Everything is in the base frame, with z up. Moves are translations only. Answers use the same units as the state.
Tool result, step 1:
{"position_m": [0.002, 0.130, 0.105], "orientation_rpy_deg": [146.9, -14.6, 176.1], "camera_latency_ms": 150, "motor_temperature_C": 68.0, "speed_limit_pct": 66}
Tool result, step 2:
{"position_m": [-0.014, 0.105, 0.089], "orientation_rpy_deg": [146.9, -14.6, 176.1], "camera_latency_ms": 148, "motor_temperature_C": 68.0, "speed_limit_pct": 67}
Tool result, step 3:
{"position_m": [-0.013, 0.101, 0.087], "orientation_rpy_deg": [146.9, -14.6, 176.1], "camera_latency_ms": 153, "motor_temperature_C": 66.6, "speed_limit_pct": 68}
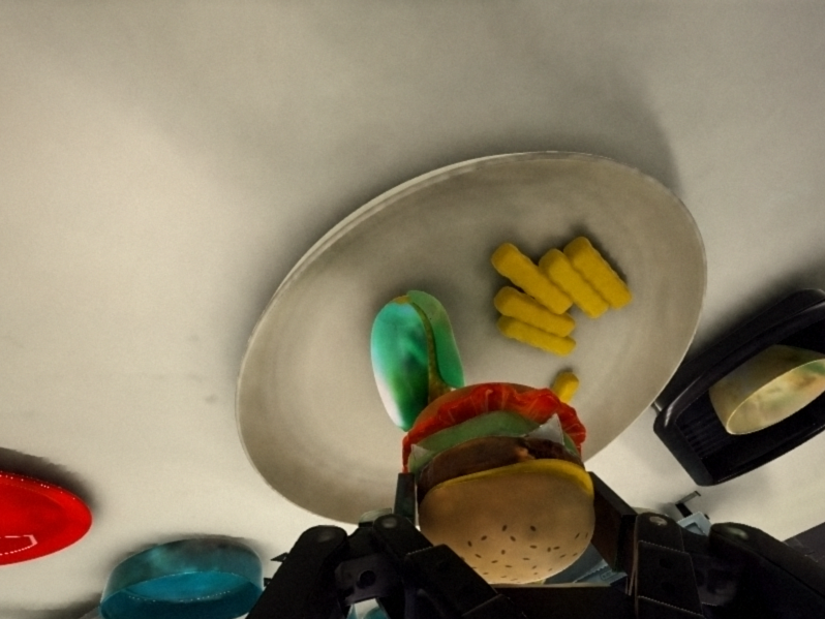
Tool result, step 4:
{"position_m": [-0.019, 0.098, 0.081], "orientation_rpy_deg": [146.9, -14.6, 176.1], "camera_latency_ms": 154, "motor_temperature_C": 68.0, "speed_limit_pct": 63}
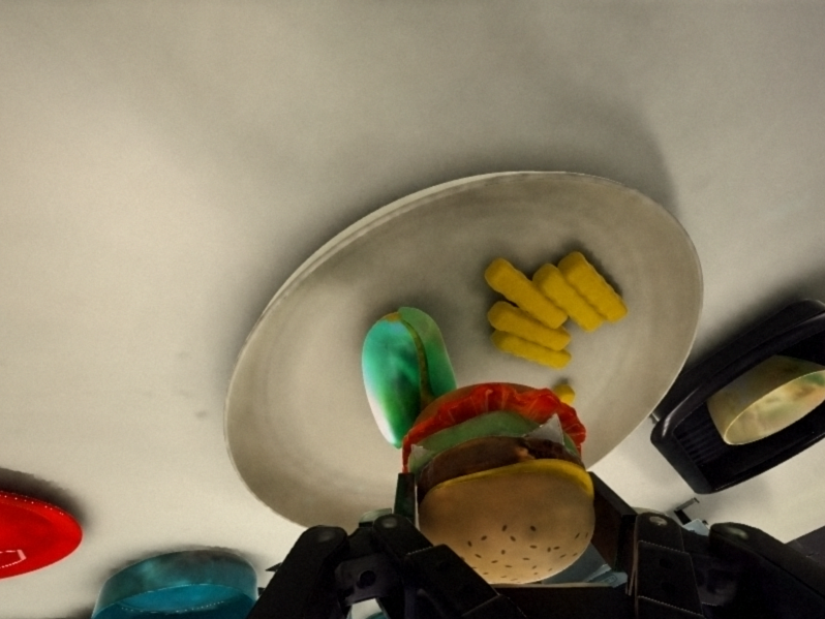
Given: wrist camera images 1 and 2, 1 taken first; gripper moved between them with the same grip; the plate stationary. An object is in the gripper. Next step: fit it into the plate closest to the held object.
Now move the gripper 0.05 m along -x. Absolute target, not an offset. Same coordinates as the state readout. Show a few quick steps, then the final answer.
Now at [-0.019, 0.098, 0.081]
Move by [-0.050, 0.000, 0.000]
x: -0.019 - 0.050 = -0.069
y: 0.098 + 0.000 = 0.098
z: 0.081 + 0.000 = 0.081
=> [-0.069, 0.098, 0.081]
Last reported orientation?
[146.9, -14.6, 176.1]
